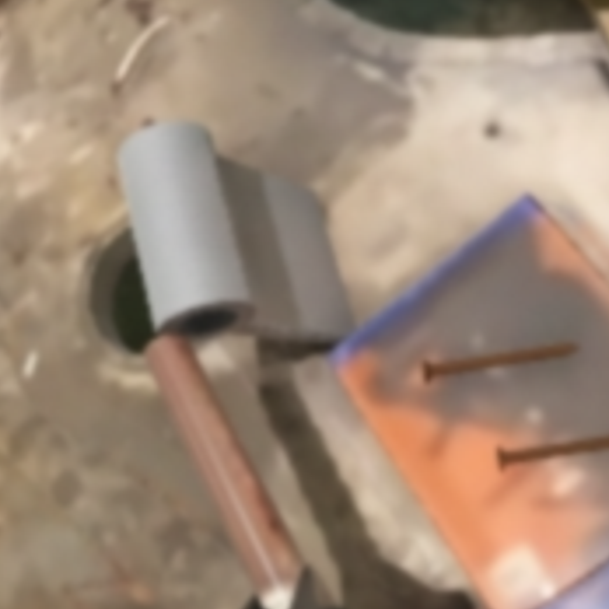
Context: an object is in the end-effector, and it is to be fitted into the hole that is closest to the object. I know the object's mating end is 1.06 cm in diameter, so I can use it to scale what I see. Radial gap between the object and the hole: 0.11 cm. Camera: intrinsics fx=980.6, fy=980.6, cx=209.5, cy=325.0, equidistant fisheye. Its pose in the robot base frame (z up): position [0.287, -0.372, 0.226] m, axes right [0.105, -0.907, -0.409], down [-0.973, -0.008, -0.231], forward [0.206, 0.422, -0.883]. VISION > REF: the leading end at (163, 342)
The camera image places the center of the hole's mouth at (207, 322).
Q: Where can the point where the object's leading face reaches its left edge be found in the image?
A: (141, 352)

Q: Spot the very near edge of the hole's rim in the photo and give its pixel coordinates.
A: (205, 311)

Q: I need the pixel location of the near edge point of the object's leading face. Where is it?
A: (160, 334)

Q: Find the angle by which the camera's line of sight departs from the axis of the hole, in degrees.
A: 70

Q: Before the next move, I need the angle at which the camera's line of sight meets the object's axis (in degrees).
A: 71

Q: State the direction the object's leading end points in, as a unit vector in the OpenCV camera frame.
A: [-0.44, -0.84, 0.33]

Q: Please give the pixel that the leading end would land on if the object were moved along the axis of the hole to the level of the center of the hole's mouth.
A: (161, 333)

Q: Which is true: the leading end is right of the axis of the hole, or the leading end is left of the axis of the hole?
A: left

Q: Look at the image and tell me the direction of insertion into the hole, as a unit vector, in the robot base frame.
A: [0.93, 0.35, 0.00]

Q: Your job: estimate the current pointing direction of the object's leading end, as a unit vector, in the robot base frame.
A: [0.84, 0.54, 0.08]

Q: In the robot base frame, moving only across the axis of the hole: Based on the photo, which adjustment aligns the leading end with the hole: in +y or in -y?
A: -y

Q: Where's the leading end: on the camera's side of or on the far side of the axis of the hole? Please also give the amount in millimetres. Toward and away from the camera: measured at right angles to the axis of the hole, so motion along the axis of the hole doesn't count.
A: 0 mm

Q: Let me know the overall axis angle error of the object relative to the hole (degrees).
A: 13
